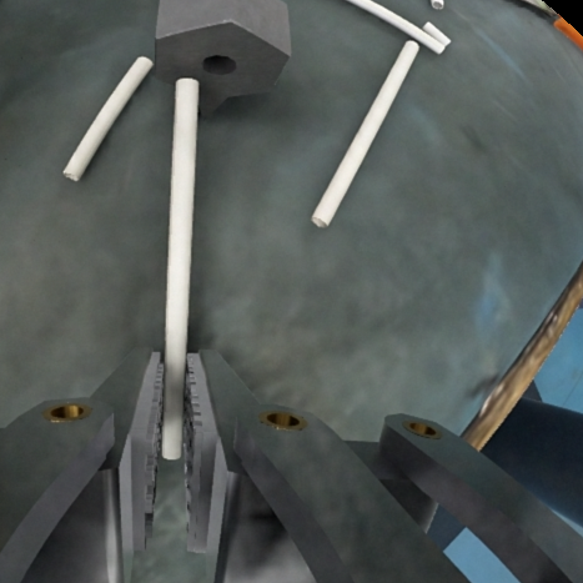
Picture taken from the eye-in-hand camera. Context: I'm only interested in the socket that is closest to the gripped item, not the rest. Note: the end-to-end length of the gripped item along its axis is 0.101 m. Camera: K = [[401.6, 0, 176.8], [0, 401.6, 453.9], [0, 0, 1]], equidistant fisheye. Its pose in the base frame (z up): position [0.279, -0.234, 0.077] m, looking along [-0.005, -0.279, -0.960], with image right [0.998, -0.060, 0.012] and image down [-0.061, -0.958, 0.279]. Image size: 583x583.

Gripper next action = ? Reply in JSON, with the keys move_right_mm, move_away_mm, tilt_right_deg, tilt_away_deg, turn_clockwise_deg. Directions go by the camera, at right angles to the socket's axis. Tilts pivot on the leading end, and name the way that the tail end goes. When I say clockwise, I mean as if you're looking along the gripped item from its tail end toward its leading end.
{"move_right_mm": 7.3, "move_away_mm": -3.2, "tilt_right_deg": 0, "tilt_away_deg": -12, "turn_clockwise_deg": 0}

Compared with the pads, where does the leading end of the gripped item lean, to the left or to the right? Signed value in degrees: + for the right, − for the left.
0

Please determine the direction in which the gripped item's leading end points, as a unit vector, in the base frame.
[0.10, 0.97, 0.20]

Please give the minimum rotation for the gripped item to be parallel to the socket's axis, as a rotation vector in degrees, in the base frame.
[-12, 1, -1]

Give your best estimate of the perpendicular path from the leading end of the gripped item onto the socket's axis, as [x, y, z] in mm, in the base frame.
[7.1, -0.8, 3.6]
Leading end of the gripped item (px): (187, 82)
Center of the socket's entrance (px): (219, 65)
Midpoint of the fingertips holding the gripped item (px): (174, 393)
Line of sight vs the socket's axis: 50 deg
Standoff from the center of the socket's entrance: 4.1 mm
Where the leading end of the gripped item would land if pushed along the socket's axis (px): (188, 71)
